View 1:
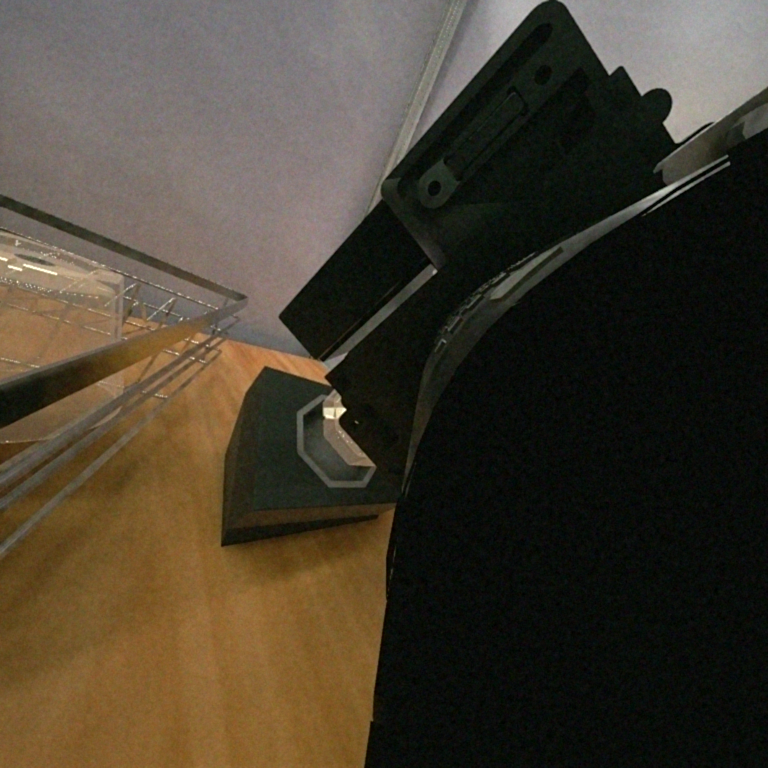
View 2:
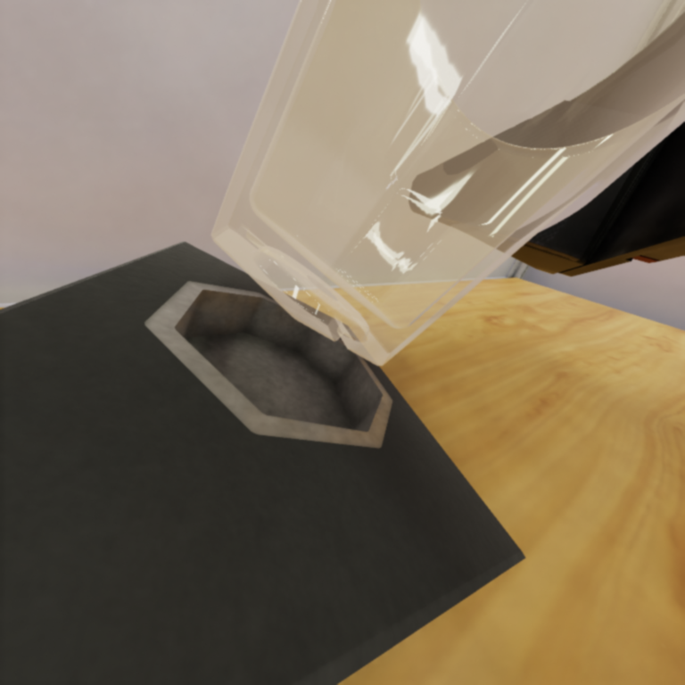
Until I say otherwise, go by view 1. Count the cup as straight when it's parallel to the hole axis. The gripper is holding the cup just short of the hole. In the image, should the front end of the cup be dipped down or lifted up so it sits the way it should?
down
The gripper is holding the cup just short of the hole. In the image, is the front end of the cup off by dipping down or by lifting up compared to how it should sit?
up
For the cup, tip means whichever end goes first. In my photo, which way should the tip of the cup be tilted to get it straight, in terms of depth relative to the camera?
Toward the camera
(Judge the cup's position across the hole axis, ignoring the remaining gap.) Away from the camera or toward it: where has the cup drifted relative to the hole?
Away from it
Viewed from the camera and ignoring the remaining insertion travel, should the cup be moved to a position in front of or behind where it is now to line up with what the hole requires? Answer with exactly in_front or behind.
in_front
